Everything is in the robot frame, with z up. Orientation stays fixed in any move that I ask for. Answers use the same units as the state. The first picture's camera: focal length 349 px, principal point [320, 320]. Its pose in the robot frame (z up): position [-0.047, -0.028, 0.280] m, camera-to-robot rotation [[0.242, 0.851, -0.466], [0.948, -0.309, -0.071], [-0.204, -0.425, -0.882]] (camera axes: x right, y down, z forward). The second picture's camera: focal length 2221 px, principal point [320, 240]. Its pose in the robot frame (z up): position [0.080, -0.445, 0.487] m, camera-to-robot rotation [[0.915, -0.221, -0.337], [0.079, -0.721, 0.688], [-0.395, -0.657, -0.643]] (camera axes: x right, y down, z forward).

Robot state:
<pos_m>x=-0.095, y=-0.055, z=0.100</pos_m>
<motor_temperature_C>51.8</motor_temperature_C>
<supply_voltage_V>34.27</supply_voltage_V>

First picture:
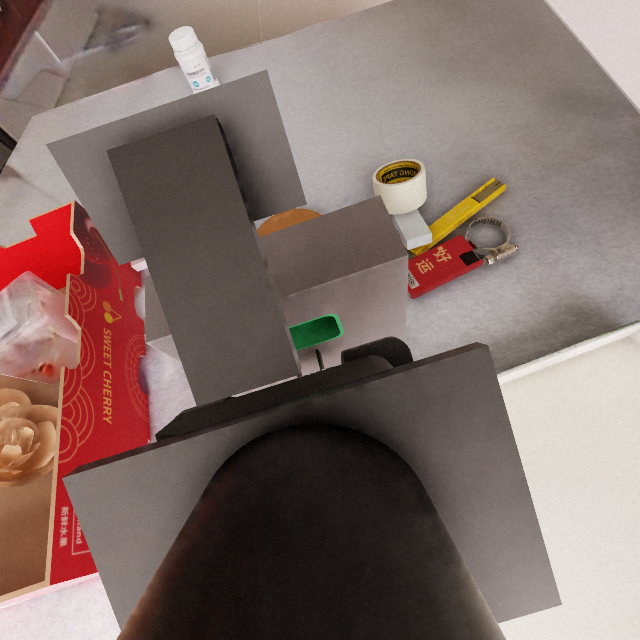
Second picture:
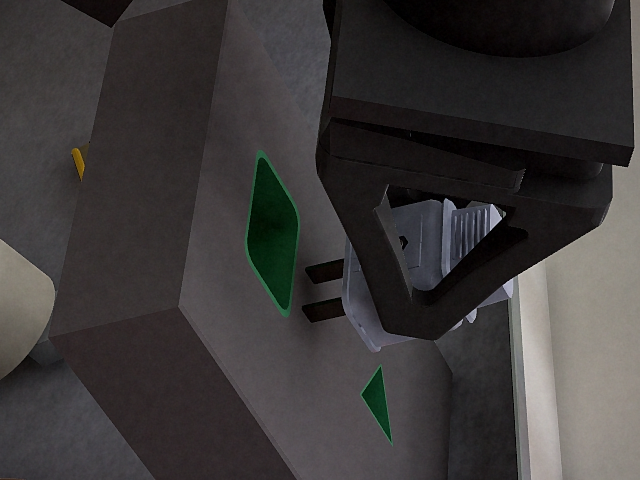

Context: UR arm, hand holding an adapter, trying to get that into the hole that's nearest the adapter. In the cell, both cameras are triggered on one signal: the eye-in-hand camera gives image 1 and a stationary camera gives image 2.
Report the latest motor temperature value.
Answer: 51.8 C
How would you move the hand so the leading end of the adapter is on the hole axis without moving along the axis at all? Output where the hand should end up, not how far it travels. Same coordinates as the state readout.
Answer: x=-0.095, y=-0.051, z=0.121
